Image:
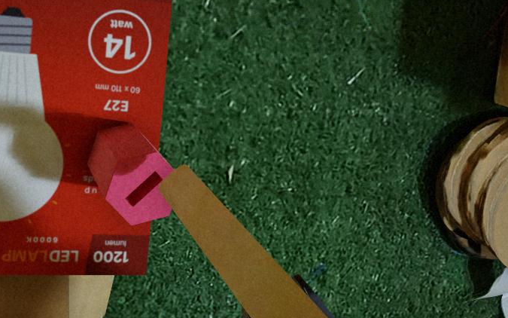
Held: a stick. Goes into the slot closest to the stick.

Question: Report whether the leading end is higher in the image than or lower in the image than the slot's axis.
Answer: Higher
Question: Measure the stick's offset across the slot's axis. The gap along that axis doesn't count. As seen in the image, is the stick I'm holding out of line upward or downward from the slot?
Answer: upward
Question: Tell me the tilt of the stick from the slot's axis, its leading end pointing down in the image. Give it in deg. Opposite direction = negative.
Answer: -1
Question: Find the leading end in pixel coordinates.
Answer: [172, 176]
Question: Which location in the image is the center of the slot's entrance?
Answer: [144, 189]
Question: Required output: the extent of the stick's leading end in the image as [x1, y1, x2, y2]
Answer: [157, 163, 186, 189]
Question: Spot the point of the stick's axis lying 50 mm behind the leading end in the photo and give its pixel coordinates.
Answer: [226, 242]
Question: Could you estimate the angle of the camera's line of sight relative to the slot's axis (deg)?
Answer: 19°
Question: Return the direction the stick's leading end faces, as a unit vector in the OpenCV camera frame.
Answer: [-0.30, -0.22, 0.93]
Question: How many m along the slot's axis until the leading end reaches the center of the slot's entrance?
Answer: 0.0115 m
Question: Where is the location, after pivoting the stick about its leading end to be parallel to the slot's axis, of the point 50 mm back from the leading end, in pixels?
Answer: [223, 238]
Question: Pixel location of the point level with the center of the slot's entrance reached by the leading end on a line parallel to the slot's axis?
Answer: [163, 165]
